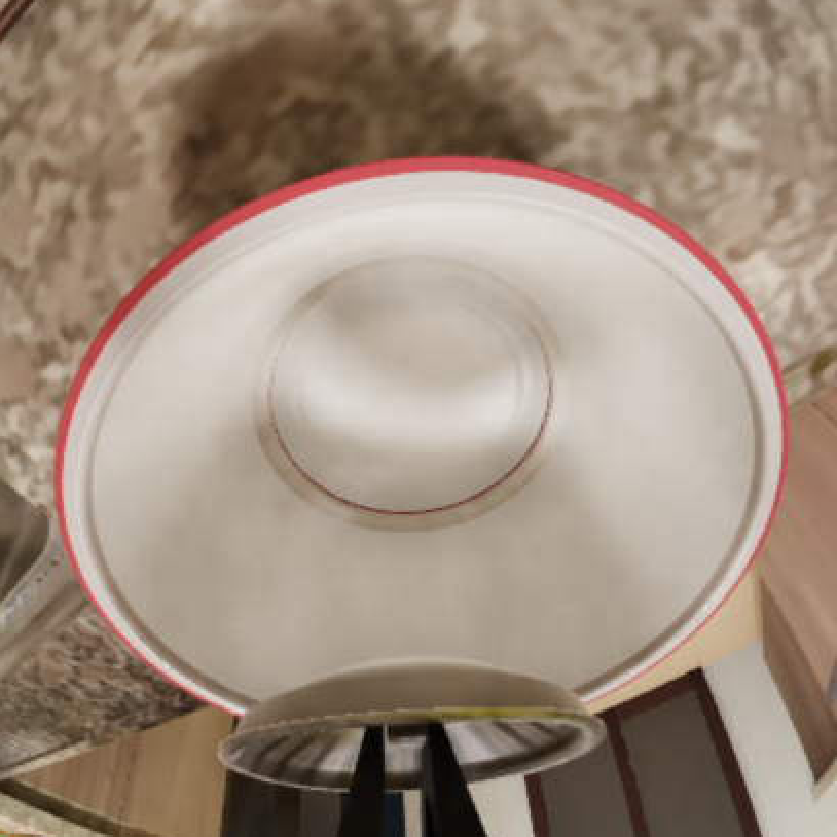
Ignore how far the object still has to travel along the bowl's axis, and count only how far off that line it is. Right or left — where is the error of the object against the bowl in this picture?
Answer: Left
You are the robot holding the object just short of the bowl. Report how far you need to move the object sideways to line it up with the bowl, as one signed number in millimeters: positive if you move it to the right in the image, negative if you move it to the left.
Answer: +9.4 mm
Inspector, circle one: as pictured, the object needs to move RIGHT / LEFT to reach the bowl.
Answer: Right
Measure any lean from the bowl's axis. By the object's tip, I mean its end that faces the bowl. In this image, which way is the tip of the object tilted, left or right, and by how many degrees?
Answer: Right, 2 degrees
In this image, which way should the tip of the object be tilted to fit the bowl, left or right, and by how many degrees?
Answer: Left, 2 degrees
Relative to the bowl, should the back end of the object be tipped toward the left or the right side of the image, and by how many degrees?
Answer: Toward the right side, 2 degrees
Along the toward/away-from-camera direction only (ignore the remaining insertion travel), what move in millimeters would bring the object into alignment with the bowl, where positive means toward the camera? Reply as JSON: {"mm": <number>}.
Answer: {"mm": 26.5}
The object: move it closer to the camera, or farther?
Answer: Closer
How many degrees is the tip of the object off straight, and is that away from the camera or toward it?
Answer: 10°, toward the camera
